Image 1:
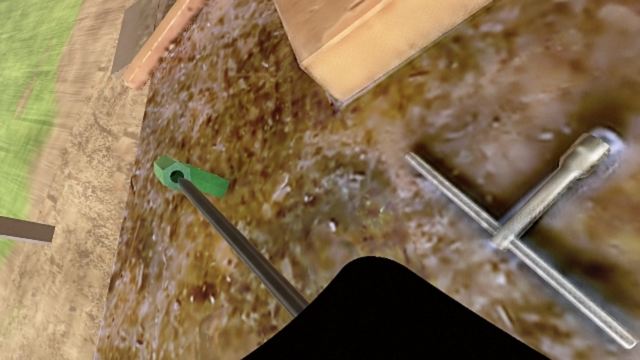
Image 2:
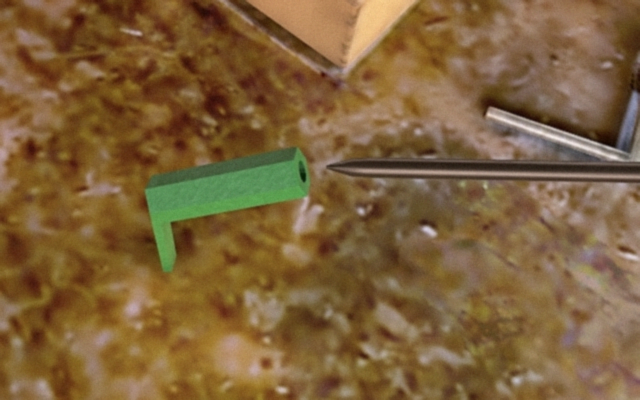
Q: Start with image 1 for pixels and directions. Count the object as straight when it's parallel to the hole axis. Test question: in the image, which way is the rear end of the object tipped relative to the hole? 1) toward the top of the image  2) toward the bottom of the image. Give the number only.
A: 2
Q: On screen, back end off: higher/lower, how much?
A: Lower, 12°
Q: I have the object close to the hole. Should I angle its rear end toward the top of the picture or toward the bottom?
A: Top
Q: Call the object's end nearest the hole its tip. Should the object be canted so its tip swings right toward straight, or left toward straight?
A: Right
